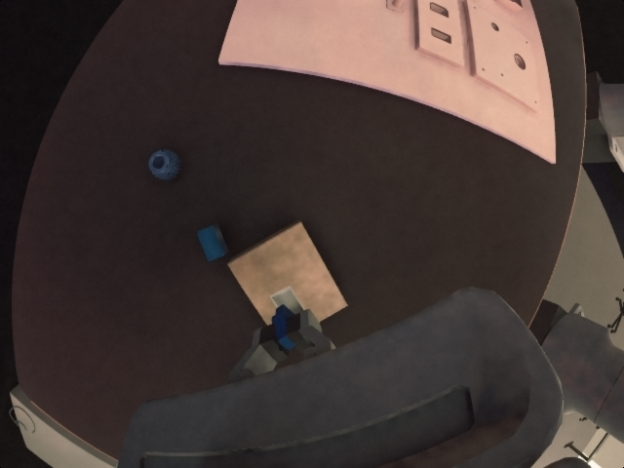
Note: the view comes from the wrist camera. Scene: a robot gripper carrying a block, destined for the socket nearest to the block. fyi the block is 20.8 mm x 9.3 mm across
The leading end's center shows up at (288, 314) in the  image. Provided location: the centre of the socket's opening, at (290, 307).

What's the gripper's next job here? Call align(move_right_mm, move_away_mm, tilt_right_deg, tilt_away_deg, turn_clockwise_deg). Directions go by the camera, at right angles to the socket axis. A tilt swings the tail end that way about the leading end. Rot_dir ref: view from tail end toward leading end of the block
align(1.6, 2.4, 7, -14, 12)
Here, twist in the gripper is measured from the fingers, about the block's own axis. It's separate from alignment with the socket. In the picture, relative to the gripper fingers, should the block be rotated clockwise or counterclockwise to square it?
It should be rotated clockwise.
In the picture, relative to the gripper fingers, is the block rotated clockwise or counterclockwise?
It's rotated counterclockwise.
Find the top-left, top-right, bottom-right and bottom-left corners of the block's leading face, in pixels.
(275, 308), (283, 303), (301, 319), (294, 324)
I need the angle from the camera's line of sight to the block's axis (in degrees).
39.3°
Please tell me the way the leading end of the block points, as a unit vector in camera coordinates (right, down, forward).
[-0.05, -0.38, 0.93]
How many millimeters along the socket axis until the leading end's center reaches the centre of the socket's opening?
17.4 mm
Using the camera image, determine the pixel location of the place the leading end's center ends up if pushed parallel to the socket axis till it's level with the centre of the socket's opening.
(287, 304)
